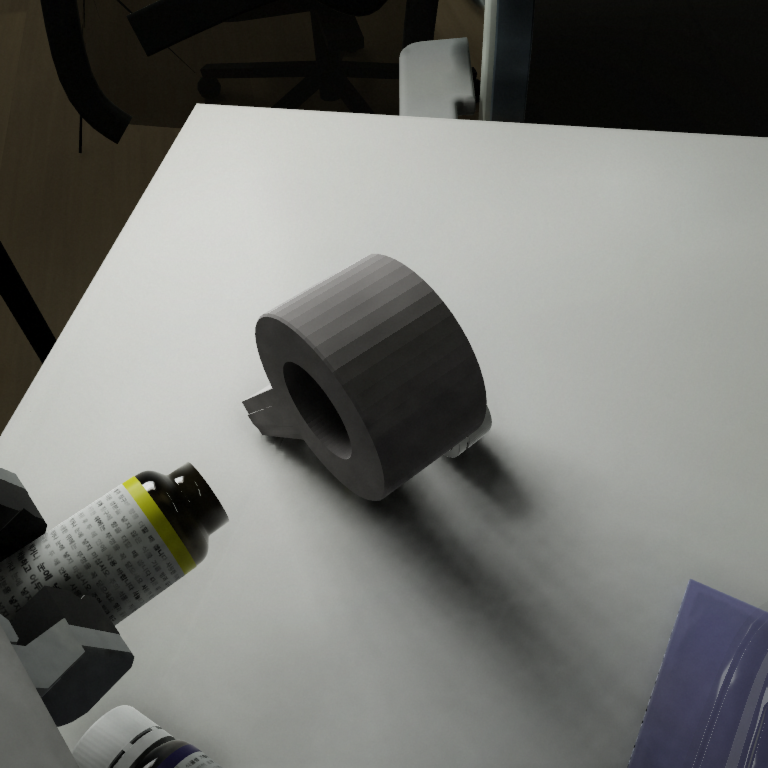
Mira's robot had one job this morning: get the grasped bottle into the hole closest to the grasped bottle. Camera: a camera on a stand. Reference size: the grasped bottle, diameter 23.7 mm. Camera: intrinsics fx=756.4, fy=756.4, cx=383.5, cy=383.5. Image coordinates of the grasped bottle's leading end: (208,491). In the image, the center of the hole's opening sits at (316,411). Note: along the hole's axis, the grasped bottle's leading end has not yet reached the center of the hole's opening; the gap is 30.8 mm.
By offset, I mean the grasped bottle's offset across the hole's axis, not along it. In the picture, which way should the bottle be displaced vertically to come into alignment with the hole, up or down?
Up
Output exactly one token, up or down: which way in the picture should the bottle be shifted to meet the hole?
up
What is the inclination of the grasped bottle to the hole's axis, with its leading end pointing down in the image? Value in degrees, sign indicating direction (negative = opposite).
-1.0
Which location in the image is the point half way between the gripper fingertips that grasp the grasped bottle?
(52,593)
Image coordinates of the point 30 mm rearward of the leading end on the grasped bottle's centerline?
(84,576)
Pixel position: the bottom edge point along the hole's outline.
(347,458)
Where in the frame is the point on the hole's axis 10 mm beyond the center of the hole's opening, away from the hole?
(281,434)
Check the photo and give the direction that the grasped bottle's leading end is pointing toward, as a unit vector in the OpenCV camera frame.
[0.76, -0.53, 0.37]
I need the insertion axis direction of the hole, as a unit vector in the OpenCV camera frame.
[0.77, -0.51, 0.37]
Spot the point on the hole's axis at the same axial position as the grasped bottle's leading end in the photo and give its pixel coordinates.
(203,484)
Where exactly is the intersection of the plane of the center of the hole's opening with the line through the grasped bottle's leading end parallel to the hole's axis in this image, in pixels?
(320,417)
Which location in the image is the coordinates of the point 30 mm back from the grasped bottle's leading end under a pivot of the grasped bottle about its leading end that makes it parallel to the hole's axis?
(82,574)
